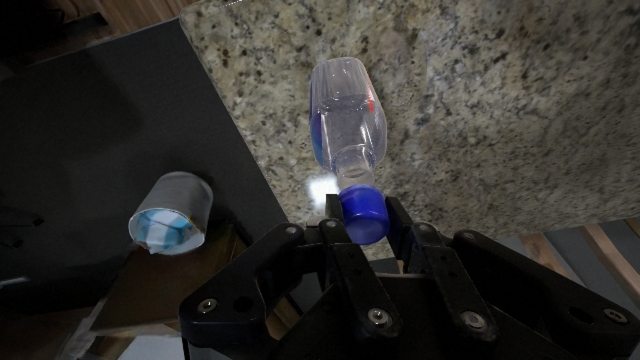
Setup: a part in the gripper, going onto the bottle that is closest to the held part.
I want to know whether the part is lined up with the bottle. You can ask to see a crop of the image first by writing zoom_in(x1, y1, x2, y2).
zoom_in(310, 140, 410, 240)
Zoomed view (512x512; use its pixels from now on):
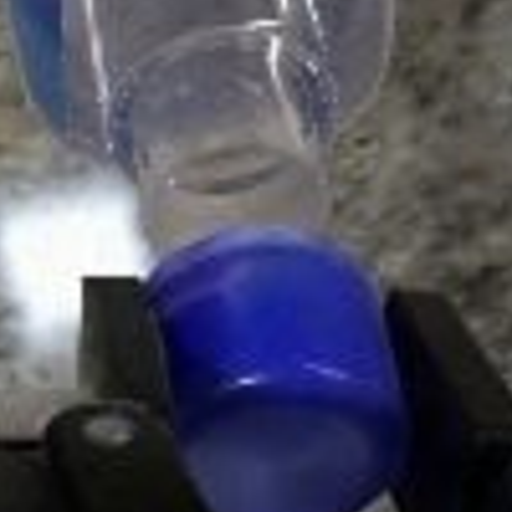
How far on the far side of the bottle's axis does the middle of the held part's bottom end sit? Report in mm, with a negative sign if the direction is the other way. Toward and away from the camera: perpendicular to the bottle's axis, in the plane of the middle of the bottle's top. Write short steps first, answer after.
Leading end at (252, 318), bottle at (237, 213)
Gap along the axis ≈ 17.0 mm
Pushed straight on, it lands at (236, 227)
Its miss has a component of 13.3 px farther from the camera
Scale that way ≈ 5.65 px/mm
Offset = 13.3 / 5.65 = 2.4 mm
So: 2.4
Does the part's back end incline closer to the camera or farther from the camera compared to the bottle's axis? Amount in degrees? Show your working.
Leading end at (252, 318)
20 mm back along its center line: (273, 444)
If it were straight, that would be at (275, 446)
The difference has a component of 1.8 px closer to the camera
At about 5.71 px/mm, that's 1.8 / 5.71 = 0.3 mm
Its back end leans asin(0.3 / 20) = 1° that way, so its leading end points farther from the camera
So: closer, 1°
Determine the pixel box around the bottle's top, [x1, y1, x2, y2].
[141, 138, 333, 282]
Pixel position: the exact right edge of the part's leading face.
(378, 299)
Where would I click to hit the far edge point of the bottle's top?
(249, 281)
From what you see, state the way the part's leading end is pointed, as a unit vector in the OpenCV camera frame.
[0.00, -0.64, 0.77]
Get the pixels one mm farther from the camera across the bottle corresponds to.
5.7
